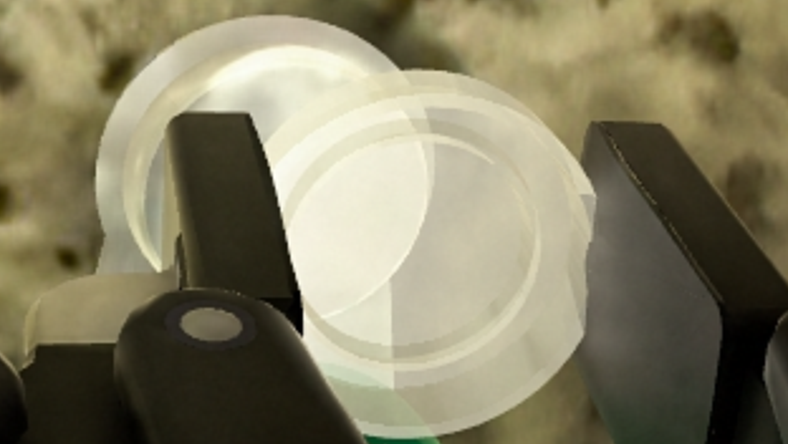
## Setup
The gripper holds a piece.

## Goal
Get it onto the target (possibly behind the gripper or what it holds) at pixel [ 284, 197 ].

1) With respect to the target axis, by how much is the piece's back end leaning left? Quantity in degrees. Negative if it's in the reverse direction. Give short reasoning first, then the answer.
Leading end at (403, 234)
10 mm back along its center line: (425, 286)
If it were straight, that would be at (437, 269)
The difference has a component of 11.1 px left
At about 11.7 px/mm, that's 11.1 / 11.7 = 0.9 mm
Its back end leans asin(0.9 / 10) = 5° that way, so its leading end points right
Answer: 5
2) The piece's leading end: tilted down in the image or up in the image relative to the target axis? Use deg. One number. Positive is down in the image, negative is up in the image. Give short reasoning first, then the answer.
Leading end at (403, 234)
10 mm back along its center line: (425, 286)
If it were straight, that would be at (437, 269)
The difference has a component of 17.7 px down in the image
At about 11.55 px/mm, that's 17.7 / 11.55 = 1.5 mm
Its back end leans asin(1.5 / 10) = 9° that way, so its leading end points up in the image
Answer: -9
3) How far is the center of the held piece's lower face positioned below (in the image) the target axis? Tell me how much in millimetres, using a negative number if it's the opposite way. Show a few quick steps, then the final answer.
Leading end at (403, 234), target at (284, 197)
Gap along the axis ≈ 6.1 mm
Pushed straight on, it lands at (384, 216)
Its miss has a component of 22.2 px down in the image
Scale that way ≈ 10.65 px/mm
Offset = 22.2 / 10.65 = 2.1 mm
Answer: 2.1
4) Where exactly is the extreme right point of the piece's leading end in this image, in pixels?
(580, 236)
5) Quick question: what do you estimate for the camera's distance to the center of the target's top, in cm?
17.7 cm
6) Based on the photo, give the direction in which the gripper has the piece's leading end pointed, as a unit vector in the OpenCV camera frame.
[-0.03, -0.33, 0.94]
